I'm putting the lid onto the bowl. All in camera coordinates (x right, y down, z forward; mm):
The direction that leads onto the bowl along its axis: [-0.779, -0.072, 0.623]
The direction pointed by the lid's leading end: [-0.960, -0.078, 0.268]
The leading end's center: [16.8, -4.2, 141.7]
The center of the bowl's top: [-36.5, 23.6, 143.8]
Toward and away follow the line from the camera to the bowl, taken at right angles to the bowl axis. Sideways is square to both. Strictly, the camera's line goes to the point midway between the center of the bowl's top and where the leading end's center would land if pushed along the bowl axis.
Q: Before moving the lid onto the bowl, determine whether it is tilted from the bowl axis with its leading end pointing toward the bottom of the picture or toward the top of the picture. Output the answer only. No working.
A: down
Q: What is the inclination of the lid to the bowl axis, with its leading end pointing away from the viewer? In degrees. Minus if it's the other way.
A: -23
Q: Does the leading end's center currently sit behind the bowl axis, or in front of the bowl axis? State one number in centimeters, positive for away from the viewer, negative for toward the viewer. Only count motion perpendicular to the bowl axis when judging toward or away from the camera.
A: 2.64
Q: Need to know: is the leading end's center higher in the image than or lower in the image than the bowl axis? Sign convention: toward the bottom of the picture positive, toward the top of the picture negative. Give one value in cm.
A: -3.53
